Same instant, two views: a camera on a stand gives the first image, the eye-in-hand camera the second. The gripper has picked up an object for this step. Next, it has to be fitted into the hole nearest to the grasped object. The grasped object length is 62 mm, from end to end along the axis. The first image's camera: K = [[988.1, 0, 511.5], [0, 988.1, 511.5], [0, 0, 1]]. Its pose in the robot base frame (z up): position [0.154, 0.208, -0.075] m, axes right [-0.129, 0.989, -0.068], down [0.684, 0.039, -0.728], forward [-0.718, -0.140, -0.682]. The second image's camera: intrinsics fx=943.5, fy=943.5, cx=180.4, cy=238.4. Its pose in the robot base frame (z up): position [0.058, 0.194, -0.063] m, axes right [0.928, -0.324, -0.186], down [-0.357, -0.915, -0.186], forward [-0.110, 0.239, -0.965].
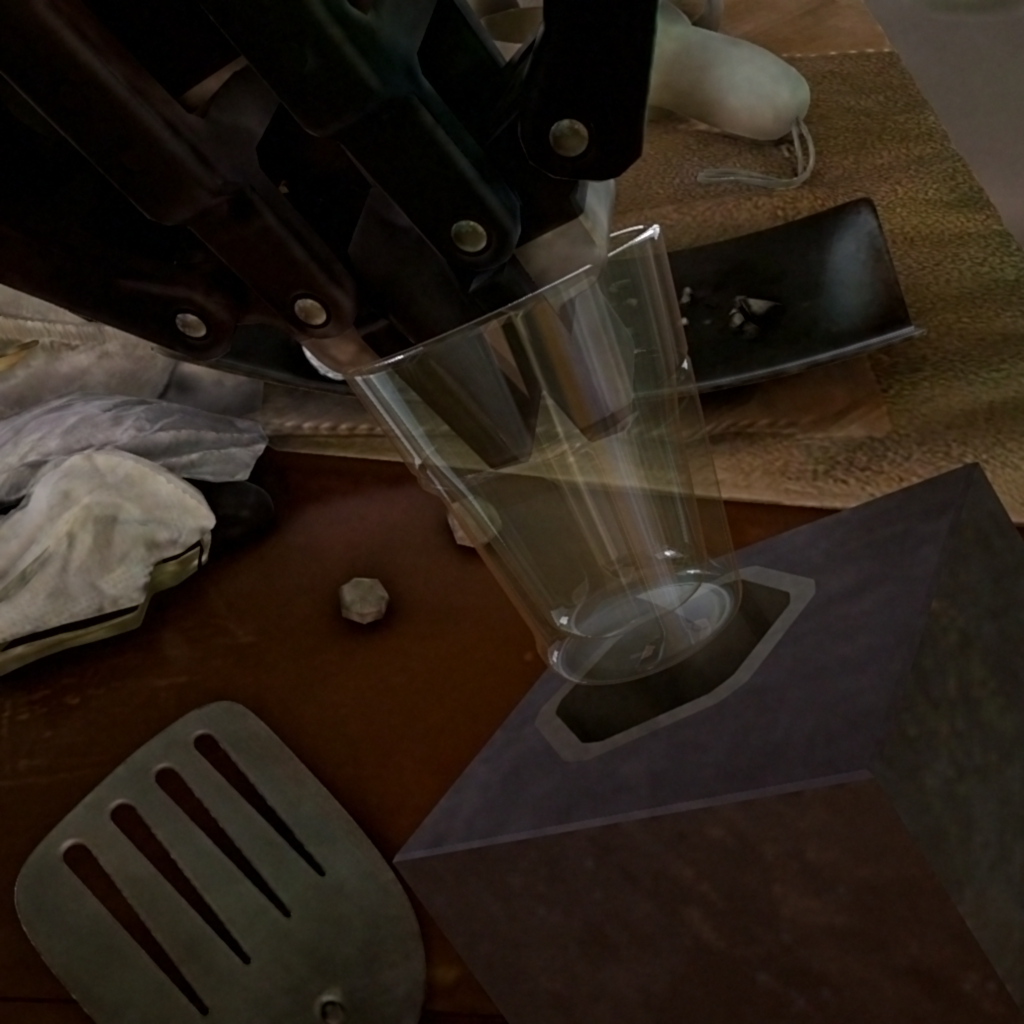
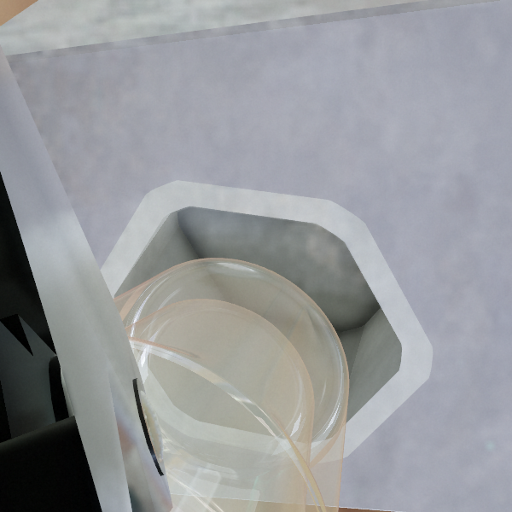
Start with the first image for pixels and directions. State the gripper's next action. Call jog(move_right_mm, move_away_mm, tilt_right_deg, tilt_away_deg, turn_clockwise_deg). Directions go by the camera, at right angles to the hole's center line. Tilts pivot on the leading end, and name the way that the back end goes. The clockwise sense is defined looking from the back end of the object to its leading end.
jog(0.7, -2.9, -8, 7, 0)
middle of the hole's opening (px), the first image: (667, 655)
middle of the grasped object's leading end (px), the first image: (645, 628)
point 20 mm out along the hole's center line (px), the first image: (605, 559)
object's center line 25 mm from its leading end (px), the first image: (589, 502)
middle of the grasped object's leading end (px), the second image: (234, 363)
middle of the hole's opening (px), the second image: (251, 331)
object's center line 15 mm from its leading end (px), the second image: (201, 412)
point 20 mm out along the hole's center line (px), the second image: (213, 415)
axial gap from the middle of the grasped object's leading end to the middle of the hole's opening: 5.1 mm
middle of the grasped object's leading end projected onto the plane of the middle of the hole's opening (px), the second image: (243, 343)
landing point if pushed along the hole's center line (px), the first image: (661, 652)
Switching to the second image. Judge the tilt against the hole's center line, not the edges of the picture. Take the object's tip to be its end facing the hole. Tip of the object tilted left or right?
Right
